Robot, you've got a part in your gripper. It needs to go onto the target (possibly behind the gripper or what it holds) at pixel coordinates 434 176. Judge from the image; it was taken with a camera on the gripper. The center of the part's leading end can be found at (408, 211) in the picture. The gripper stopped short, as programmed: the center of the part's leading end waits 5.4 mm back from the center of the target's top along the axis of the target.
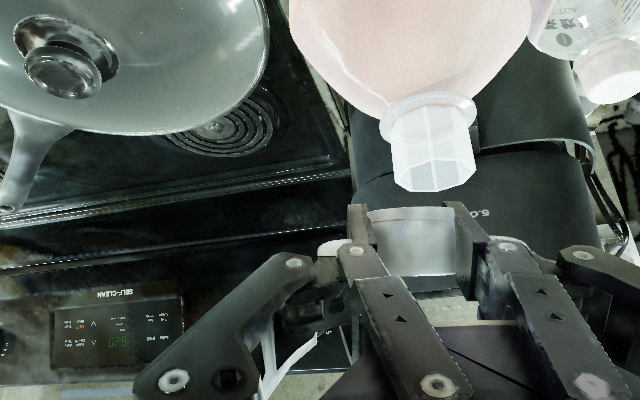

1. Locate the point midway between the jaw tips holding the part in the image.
(402, 226)
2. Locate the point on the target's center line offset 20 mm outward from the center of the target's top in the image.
(443, 232)
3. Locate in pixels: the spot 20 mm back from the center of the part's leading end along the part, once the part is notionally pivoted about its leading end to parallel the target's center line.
(415, 264)
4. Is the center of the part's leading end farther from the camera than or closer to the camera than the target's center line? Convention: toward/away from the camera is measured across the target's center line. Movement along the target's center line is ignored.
farther
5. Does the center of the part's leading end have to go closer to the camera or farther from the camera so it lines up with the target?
closer
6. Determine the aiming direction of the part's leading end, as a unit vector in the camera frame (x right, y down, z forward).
[-0.03, -0.99, 0.16]
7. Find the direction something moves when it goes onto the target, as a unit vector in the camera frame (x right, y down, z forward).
[-0.03, -0.91, 0.41]
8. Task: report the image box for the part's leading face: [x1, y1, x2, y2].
[365, 204, 453, 216]
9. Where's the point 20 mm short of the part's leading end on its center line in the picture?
(412, 266)
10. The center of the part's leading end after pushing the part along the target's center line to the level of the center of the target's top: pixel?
(407, 198)
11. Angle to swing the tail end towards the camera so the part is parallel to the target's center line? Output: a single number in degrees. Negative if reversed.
14
